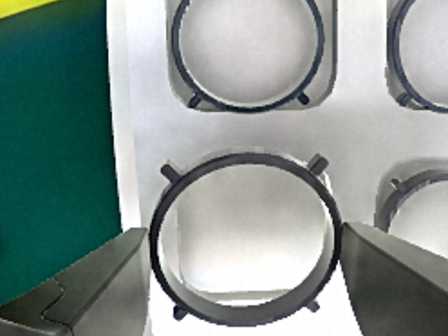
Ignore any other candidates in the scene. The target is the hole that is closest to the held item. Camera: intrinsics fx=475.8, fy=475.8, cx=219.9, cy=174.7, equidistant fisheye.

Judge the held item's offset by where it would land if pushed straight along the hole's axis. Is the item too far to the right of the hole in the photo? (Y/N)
N
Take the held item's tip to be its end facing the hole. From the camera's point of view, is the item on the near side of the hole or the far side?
The near side.
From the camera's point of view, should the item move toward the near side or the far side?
Toward the far side.
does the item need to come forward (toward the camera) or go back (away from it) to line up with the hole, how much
back, 20.0 mm
